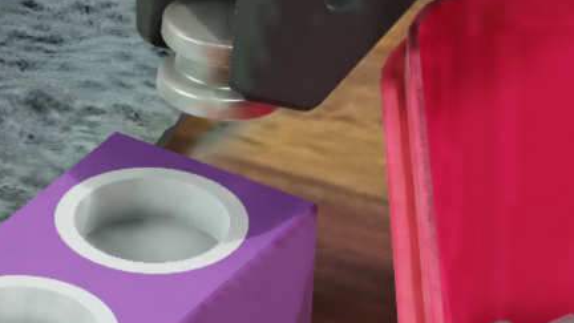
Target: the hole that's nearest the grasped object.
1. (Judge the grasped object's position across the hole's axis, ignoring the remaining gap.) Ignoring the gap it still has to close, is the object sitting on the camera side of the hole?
Yes

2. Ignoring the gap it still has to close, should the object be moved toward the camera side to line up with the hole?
No

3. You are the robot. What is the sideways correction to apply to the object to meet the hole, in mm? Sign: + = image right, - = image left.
-8.5 mm

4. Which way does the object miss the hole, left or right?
right

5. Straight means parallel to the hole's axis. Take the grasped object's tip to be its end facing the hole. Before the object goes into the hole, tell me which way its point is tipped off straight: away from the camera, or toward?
Toward

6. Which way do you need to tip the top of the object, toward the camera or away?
toward

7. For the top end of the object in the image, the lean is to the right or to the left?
right

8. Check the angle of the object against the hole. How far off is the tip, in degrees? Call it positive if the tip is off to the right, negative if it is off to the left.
-3°
